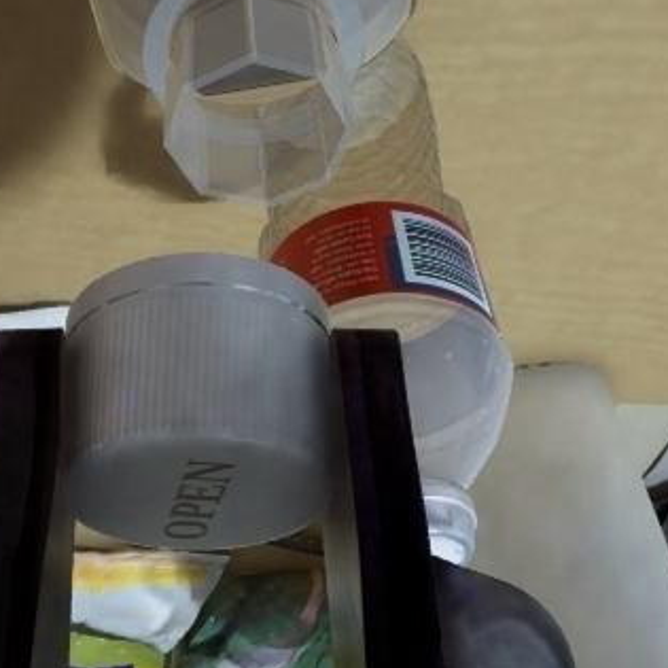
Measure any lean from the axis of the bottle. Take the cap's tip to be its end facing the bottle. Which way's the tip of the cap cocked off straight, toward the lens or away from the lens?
Toward

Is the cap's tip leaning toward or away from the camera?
It's leaning toward the camera.

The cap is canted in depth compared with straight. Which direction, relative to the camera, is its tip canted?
Toward the camera

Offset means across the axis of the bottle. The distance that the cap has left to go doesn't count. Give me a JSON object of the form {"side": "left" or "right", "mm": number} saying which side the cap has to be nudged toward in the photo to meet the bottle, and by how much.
{"side": "right", "mm": 8.8}

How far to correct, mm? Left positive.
-8.8 mm

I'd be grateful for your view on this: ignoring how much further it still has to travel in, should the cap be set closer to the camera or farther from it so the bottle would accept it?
closer
